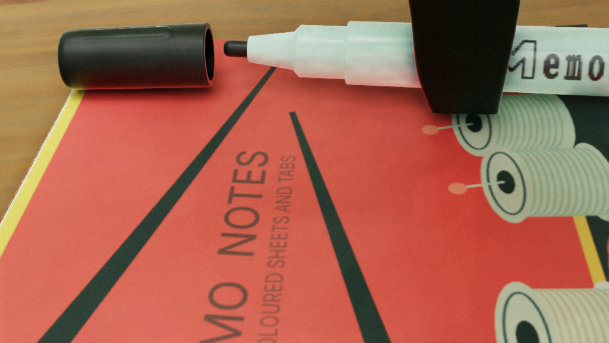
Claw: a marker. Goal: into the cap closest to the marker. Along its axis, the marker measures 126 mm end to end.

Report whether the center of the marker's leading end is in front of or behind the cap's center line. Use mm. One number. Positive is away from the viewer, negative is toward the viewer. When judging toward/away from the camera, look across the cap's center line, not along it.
-1.3
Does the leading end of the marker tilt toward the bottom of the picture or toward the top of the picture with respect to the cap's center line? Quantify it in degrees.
4° up
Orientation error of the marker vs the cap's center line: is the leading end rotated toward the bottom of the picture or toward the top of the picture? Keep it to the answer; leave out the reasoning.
up
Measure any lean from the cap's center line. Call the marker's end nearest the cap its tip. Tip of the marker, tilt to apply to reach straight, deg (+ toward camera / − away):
5°
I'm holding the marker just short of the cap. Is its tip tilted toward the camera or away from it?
Away from the camera.
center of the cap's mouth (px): (209, 54)
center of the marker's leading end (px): (224, 48)
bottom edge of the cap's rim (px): (210, 80)
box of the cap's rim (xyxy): [204, 28, 214, 80]
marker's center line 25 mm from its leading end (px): (330, 52)
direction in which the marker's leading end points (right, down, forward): [-0.99, -0.06, 0.16]
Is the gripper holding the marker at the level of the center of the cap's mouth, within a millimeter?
no
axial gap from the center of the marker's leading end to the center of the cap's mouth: 3.9 mm
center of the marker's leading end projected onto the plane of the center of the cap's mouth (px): (208, 48)
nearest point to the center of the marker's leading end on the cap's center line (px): (225, 54)
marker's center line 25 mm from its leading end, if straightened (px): (331, 44)
